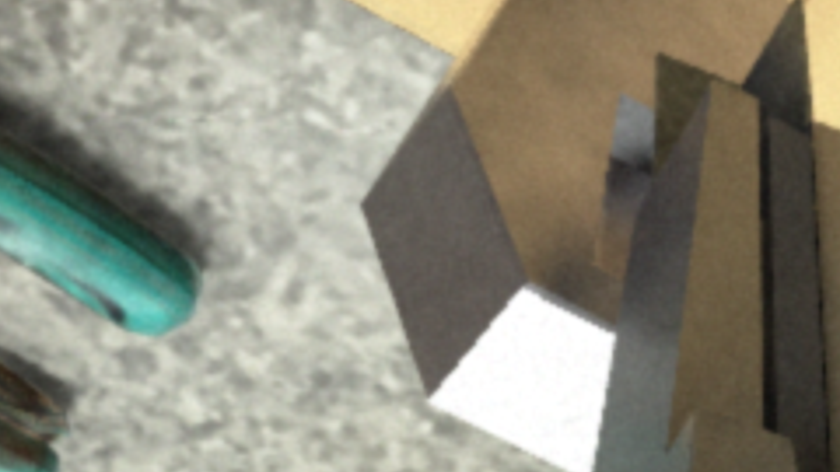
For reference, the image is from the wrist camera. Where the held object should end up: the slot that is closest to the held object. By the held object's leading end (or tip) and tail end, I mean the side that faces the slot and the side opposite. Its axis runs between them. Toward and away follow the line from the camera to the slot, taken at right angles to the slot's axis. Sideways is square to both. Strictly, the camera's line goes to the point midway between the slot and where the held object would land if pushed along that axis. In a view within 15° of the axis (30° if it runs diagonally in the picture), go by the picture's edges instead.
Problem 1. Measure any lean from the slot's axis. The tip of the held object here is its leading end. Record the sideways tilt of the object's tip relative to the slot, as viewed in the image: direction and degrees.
Right, 8°
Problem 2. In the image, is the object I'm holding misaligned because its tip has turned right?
Yes
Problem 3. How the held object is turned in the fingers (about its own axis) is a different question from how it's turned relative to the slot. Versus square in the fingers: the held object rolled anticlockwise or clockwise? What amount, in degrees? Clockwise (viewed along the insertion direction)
1° anticlockwise
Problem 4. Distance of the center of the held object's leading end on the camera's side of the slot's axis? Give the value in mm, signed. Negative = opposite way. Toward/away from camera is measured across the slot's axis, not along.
7
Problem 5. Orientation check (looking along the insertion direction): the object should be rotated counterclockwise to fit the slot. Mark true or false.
False
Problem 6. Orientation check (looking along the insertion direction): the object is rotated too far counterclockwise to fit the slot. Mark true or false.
True
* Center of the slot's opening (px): [656, 200]
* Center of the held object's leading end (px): [701, 153]
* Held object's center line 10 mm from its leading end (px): [751, 68]
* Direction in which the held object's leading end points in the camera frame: [-0.45, 0.76, 0.47]
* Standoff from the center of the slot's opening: 11 mm
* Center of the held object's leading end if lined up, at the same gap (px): [723, 120]
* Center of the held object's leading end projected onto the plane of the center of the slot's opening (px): [632, 234]
